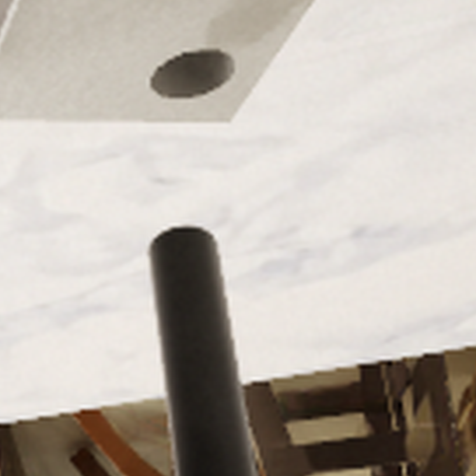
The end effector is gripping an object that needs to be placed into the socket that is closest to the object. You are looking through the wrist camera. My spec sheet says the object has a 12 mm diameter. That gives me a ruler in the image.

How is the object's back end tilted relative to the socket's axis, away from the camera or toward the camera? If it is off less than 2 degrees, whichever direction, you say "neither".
Toward
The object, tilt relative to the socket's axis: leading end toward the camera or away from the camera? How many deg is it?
Away, 14 degrees
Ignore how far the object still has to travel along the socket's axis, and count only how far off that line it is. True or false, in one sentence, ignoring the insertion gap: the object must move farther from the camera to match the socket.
True, it must move farther from the camera.
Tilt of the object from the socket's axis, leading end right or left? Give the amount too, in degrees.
Right, 3 degrees
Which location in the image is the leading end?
[182, 246]
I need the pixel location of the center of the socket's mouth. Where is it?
[192, 74]
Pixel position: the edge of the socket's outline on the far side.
[197, 96]
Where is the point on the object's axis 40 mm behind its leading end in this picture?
[210, 442]
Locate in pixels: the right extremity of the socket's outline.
[236, 63]
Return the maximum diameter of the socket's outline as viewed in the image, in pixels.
88 px
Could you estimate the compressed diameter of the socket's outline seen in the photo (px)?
46 px
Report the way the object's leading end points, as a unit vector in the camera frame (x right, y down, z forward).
[0.01, -0.80, 0.60]
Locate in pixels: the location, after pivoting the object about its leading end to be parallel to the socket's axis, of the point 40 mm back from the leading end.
[229, 465]
